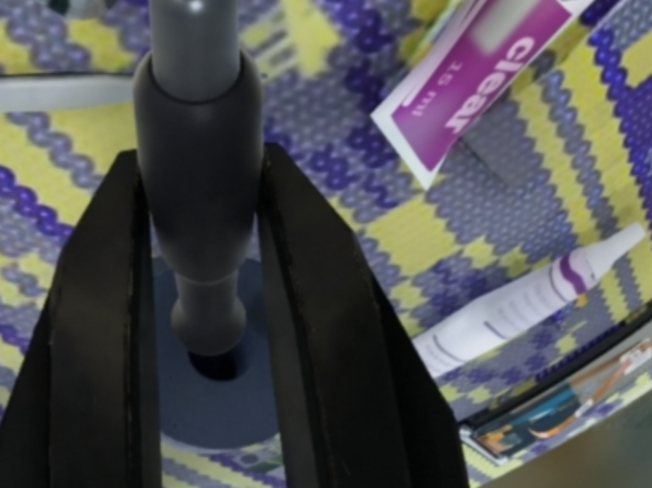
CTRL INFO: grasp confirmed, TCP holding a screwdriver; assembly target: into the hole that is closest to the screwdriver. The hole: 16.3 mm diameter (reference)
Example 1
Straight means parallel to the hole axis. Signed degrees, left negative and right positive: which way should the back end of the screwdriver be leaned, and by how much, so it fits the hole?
+7°
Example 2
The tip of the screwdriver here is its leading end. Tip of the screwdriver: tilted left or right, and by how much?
Right by 7°
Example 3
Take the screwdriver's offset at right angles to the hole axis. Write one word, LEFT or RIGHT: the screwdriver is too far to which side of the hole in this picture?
LEFT
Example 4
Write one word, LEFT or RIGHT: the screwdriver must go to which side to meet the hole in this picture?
RIGHT
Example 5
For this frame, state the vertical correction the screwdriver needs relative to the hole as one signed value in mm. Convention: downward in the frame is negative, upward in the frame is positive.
-2.1 mm
